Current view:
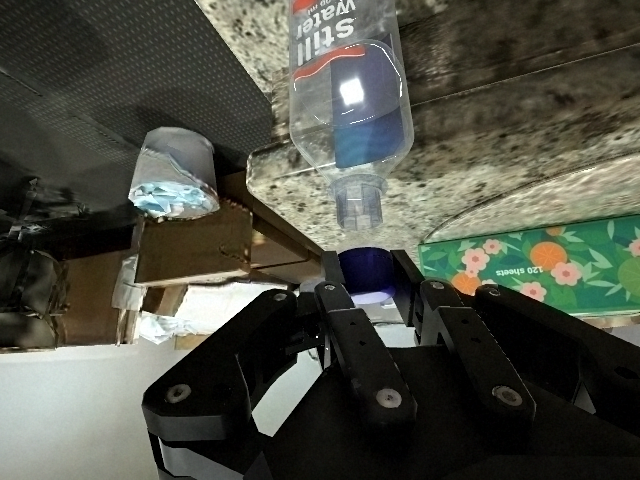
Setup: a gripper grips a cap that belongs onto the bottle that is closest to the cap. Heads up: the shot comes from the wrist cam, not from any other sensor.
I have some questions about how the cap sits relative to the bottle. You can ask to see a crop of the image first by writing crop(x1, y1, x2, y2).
crop(280, 200, 420, 340)
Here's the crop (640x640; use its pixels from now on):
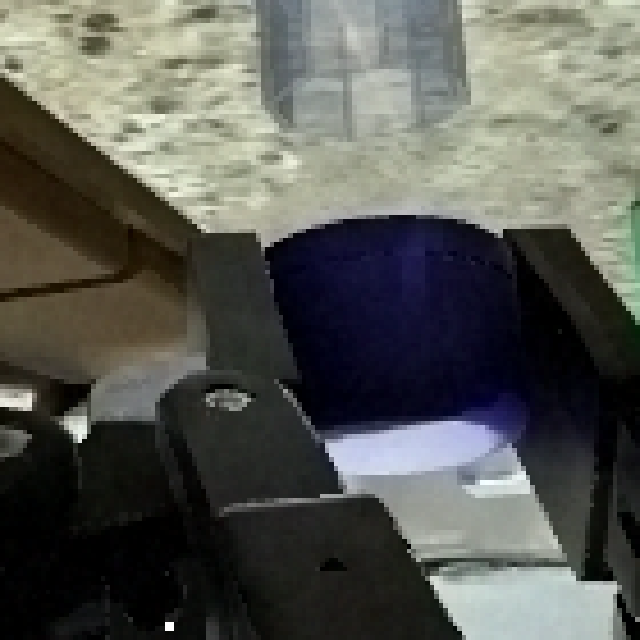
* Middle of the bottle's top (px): [366, 104]
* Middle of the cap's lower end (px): [378, 266]
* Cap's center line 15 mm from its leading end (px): [390, 397]
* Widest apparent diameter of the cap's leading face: 265 px
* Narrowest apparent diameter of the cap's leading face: 97 px
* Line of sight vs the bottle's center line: 69°
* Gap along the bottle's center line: 18.7 mm
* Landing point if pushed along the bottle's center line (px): [366, 110]

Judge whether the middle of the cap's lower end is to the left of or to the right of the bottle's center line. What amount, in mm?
0.1 mm left

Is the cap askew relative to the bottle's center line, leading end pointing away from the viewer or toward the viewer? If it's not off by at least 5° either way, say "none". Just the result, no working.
Away

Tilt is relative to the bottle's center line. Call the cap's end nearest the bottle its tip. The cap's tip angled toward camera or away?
away
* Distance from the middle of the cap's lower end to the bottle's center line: 1.8 mm
